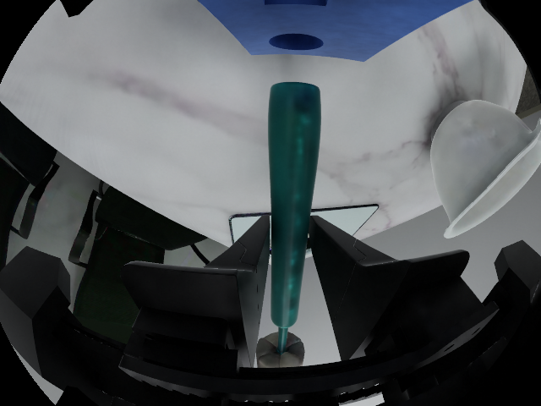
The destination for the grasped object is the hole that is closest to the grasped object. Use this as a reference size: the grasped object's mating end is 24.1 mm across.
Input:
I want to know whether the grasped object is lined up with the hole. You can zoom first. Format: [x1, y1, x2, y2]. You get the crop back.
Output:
[160, 0, 470, 310]
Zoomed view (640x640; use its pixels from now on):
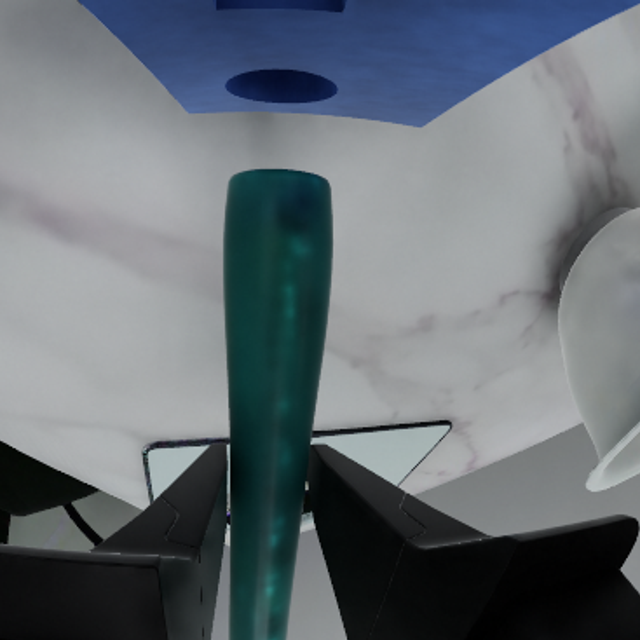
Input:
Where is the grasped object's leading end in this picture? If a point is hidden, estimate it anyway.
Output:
(279, 176)
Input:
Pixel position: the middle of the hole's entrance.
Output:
(281, 88)
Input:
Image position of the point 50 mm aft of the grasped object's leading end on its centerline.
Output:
(274, 394)
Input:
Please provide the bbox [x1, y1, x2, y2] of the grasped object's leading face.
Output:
[228, 166, 329, 185]
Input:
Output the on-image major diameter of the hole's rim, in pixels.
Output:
113 px
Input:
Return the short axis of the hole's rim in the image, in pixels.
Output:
34 px
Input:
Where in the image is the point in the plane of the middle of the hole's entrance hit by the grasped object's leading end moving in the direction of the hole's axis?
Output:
(280, 71)
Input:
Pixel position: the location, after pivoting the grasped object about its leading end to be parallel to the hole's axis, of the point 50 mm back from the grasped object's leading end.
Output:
(271, 389)
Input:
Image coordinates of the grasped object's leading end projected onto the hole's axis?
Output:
(280, 182)
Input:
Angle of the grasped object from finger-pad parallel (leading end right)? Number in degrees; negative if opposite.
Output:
-0.5
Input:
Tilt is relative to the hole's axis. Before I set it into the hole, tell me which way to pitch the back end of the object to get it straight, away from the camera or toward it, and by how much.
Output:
Away from the camera by 3.8°
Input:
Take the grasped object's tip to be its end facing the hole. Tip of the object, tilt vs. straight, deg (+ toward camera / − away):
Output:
-3.8°
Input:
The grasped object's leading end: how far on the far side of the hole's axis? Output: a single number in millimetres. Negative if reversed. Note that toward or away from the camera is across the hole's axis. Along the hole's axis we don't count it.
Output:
-12
